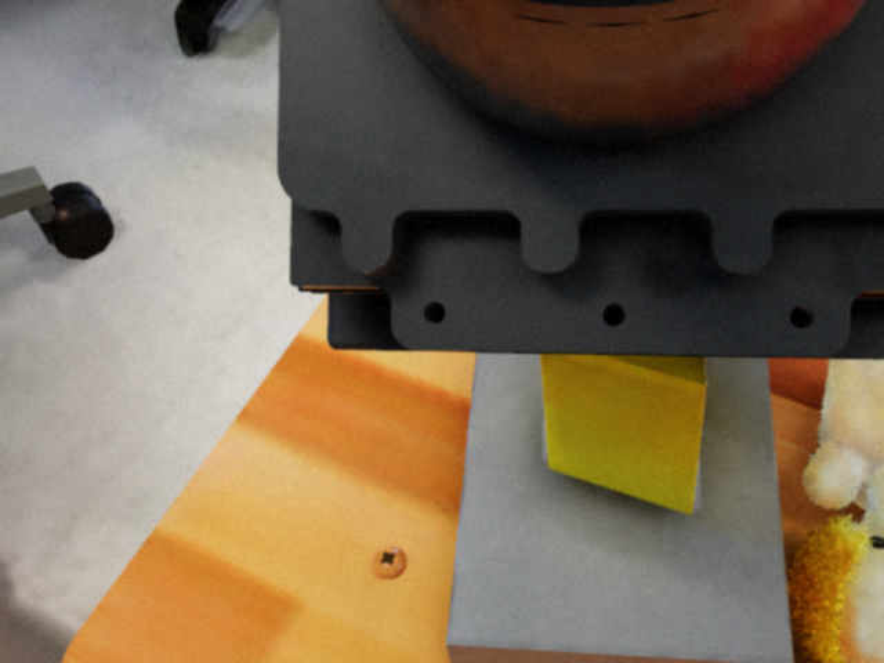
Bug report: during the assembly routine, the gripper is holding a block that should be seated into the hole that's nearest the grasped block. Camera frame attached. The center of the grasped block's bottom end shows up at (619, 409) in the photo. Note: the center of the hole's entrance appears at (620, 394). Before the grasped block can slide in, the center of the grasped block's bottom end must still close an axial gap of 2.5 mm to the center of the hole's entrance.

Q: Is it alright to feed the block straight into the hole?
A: No. Tilt the block's top 3° toward the viewer, pivoting on its bottom. Shift the block 5.3 mm away from the viewer. Then guide it straight in.
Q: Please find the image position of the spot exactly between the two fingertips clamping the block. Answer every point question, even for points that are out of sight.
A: (615, 317)
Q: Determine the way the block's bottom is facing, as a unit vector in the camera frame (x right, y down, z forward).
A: [0.11, 0.64, 0.76]
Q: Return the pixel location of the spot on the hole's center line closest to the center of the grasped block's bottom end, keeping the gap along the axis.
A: (620, 387)
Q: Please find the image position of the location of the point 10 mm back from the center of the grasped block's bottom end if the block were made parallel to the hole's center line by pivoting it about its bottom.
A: (620, 381)
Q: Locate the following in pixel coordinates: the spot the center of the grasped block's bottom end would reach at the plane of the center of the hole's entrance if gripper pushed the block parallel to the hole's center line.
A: (619, 416)
